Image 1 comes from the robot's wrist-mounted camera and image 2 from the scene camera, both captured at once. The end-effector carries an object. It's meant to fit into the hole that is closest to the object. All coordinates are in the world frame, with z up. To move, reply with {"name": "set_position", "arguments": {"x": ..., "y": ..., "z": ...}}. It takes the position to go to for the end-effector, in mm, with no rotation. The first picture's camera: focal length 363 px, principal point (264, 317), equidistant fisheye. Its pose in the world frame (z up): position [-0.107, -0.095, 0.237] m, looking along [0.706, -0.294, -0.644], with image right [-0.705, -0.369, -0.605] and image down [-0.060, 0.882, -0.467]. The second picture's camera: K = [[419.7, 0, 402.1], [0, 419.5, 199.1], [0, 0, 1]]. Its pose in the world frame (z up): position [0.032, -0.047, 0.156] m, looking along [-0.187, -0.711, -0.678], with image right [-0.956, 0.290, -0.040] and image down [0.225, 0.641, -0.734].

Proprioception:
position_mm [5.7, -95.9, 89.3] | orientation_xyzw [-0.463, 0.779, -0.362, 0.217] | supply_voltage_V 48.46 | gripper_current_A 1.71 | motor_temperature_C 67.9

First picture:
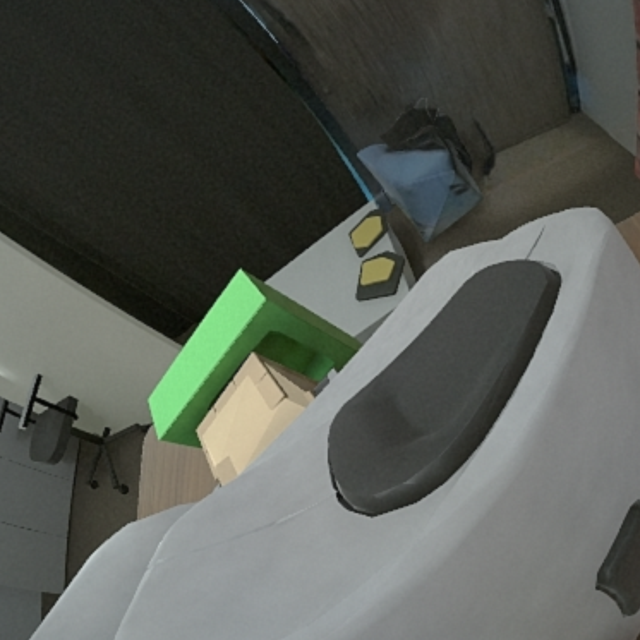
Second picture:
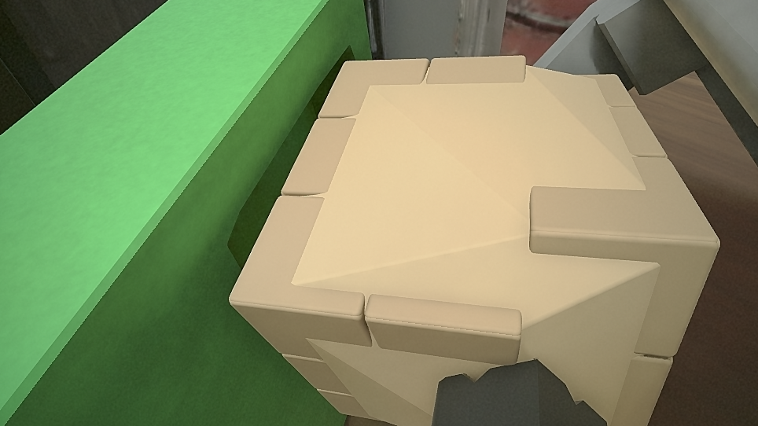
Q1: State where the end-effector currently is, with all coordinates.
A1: [5.7, -95.9, 89.3]
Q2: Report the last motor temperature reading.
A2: 67.9 C
